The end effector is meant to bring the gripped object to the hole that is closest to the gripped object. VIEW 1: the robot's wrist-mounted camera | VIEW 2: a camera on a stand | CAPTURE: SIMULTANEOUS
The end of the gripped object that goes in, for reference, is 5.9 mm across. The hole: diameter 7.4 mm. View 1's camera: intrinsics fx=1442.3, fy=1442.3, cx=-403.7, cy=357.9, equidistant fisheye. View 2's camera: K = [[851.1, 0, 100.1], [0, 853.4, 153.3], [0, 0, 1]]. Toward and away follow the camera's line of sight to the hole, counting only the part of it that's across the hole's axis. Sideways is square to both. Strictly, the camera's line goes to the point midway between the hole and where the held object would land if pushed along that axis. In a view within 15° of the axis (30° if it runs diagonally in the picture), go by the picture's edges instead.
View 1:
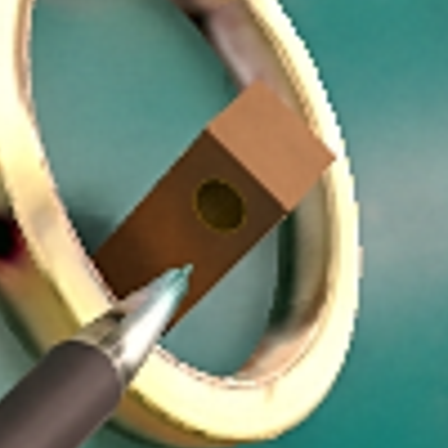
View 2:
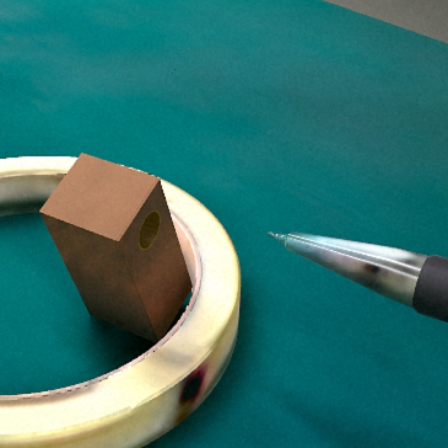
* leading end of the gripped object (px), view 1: [190, 267]
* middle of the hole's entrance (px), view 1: [219, 206]
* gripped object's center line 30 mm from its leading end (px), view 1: [67, 394]
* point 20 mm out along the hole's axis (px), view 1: [153, 272]
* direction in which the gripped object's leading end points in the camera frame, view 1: [0.70, -0.48, 0.53]
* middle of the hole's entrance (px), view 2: [149, 230]
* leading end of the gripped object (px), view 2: [267, 233]
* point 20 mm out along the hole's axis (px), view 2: [243, 264]
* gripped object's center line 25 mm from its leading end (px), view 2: [414, 280]
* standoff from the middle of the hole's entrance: 24.3 mm
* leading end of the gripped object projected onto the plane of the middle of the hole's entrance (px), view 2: [147, 193]
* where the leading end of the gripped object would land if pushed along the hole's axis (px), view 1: [269, 184]
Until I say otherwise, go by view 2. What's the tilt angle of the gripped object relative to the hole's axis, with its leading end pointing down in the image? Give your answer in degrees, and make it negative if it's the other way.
1
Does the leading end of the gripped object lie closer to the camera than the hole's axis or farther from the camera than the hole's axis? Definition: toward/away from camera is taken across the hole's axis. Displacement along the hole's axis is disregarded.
closer
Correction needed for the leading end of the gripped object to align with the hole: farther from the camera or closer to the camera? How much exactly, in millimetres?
farther, 5.9 mm
